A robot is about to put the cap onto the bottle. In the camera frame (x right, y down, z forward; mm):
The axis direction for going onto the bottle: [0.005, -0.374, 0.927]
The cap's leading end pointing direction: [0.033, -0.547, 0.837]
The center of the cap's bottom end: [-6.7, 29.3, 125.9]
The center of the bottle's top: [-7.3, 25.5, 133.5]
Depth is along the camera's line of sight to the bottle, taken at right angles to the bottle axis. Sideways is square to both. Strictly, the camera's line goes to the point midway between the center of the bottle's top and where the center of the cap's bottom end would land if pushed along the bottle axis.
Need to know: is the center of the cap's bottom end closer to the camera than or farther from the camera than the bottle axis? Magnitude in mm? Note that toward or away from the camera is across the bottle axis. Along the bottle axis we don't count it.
farther, 1 mm
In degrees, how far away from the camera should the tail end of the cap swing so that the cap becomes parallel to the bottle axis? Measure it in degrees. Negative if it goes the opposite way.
-11.3
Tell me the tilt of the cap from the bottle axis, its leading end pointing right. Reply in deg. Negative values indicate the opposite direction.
0.5
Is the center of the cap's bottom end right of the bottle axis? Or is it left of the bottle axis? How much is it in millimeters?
right, 1 mm
